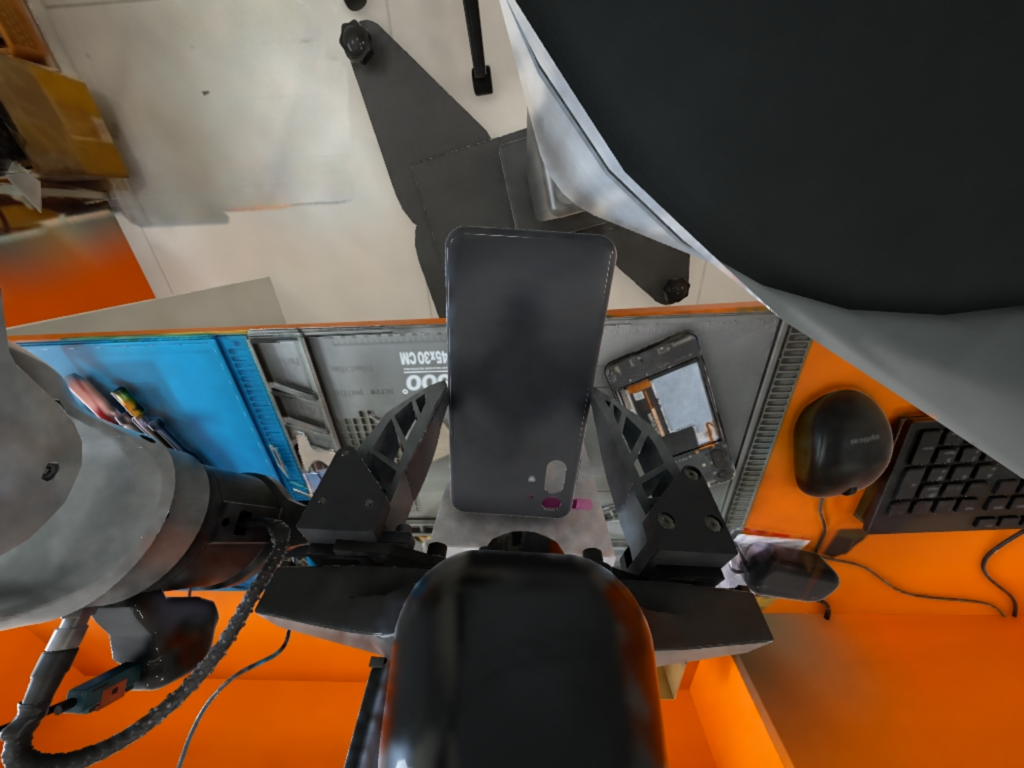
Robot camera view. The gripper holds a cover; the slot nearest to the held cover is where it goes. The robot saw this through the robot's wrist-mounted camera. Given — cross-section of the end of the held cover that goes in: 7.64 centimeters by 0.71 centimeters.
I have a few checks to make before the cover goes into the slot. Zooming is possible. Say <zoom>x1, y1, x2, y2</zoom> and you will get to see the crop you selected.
<zoom>260, 150, 710, 600</zoom>
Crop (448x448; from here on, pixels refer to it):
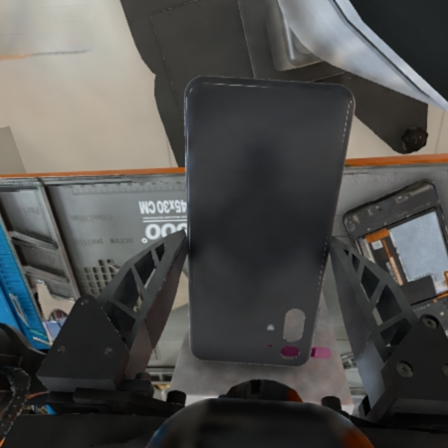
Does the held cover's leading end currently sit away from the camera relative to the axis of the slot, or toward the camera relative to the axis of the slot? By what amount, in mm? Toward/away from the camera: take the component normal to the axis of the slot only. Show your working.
Leading end at [249, 361], slot at [260, 348]
Gap along the axis ≈ 2.4 mm
Pushed straight in, it lands at [249, 364]
Its miss has a component of 16.8 px toward the camera
Scale that way ≈ 1.16 px/mm
Offset = 16.8 / 1.16 = 14.5 mm
Answer: toward, 14.5 mm
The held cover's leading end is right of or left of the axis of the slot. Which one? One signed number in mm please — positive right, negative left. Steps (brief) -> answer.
Leading end at [249, 361], slot at [260, 348]
Gap along the axis ≈ 2.4 mm
Pushed straight in, it lands at [249, 364]
Its miss has a component of 10.5 px left
Scale that way ≈ 1.5 px/mm
Offset = 10.5 / 1.5 = 7.0 mm
Answer: -7.0
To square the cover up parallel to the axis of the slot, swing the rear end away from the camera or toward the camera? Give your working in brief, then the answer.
If it were straight, the cover would be seen about 43° from end-on
It's seen about 44° from end-on
Its rear end leans 44 - 43 = 1° away from the camera, so its leading end points toward the camera
Answer: toward
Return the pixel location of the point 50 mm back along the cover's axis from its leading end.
[254, 297]
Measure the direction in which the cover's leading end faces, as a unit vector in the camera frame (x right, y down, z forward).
[-0.06, 0.91, 0.41]
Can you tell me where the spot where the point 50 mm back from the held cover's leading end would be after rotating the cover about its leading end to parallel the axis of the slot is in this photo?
[253, 298]
